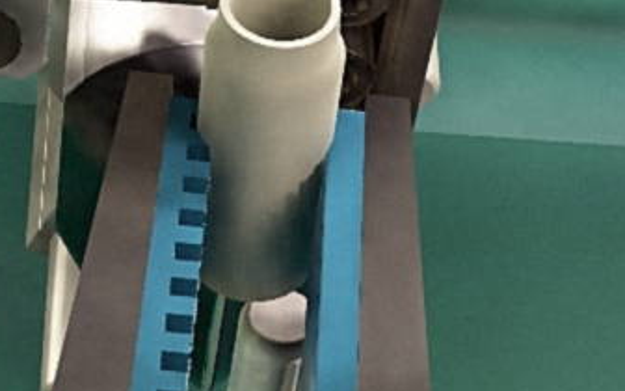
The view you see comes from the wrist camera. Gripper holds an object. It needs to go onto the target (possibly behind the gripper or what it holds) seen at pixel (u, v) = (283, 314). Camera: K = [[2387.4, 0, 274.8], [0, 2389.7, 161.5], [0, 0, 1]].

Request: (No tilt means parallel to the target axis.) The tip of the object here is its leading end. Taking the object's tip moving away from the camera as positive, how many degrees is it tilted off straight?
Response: 2°
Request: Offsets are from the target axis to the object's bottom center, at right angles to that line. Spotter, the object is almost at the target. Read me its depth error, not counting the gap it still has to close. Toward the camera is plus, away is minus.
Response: -1.4 mm
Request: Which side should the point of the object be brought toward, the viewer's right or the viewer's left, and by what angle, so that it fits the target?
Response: The viewer's left, 2°
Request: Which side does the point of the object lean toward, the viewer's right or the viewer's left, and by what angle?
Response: The viewer's right, 2°
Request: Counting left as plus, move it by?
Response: -3.7 mm
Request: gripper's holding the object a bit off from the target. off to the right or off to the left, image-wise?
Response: to the left
